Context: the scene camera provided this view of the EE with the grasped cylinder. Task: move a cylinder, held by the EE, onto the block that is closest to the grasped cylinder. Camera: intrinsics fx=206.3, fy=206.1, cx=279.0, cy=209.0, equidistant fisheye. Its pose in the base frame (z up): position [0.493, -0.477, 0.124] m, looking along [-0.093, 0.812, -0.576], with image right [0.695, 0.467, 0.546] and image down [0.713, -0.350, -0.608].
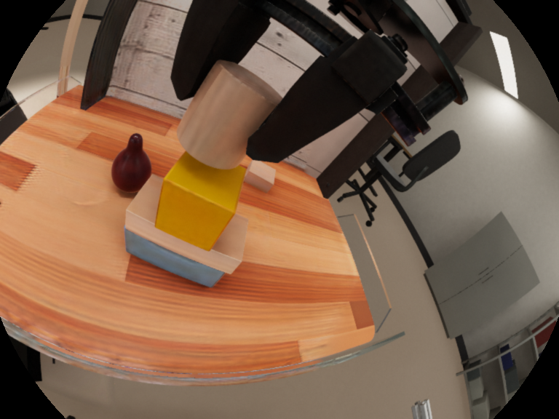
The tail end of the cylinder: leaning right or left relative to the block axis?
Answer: right

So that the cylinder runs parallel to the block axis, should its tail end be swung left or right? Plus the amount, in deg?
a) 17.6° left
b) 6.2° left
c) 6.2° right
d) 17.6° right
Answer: b

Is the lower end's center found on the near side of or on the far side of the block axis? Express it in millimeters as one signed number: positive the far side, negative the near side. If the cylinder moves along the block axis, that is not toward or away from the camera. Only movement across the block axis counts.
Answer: 7.6

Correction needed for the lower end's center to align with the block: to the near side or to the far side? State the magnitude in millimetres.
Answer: near side, 7.6 mm

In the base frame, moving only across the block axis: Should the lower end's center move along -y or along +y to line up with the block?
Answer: -y

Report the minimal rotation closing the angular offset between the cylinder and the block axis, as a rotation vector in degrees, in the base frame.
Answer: [4, -5, 0]

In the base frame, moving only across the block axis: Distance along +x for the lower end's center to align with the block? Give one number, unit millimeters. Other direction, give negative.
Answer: 8.8

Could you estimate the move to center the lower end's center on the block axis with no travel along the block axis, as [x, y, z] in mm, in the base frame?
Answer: [8.8, -3.0, 0.0]

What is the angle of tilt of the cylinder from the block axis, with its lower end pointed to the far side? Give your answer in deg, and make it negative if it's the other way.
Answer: -0.5
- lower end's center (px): (209, 143)
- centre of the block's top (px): (211, 172)
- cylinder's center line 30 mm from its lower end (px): (254, 81)
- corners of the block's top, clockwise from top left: (192, 140), (248, 168), (236, 213), (162, 178)
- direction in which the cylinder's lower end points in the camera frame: [-0.63, 0.57, 0.52]
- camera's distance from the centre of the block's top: 8.2 cm
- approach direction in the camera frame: [-0.55, 0.61, 0.58]
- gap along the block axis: 7.0 mm
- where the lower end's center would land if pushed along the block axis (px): (203, 156)
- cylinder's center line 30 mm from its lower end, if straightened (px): (246, 76)
